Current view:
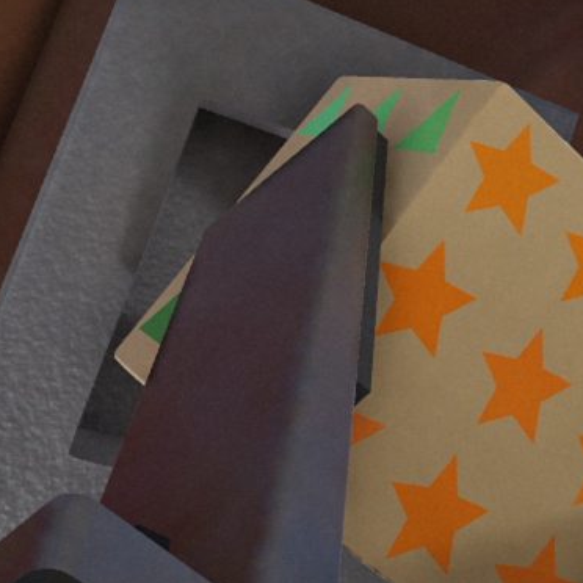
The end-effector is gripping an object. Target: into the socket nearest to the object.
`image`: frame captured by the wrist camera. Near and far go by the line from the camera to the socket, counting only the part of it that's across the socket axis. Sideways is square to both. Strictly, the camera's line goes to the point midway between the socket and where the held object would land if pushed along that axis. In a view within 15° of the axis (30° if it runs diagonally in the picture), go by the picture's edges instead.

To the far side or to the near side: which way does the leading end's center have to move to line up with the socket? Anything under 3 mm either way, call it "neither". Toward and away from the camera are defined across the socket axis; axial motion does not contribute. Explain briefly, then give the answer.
Leading end at [354, 312], socket at [299, 319]
Gap along the axis ≈ 13.5 mm
Pushed straight in, it lands at [323, 298]
Its miss has a component of 12.6 px to the far side
Scale that way ≈ 5.42 px/mm
Offset = 12.6 / 5.42 = 2.3 mm
Final answer: neither

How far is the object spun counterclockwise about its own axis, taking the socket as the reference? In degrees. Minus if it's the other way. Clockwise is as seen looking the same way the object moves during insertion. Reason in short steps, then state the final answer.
Across its leading end, its midline runs from [245, 458] to [454, 179]
Matched to the socket, that would run from [296, 482] to [409, 151]
So it's rolled about 21° clockwise
Final answer: -21

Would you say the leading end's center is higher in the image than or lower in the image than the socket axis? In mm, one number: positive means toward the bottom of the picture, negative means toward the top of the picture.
-4.7

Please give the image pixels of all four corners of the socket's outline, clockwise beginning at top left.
[202, 97], [495, 204], [391, 528], [65, 456]

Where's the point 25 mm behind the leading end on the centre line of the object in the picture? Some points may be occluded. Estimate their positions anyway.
[420, 341]
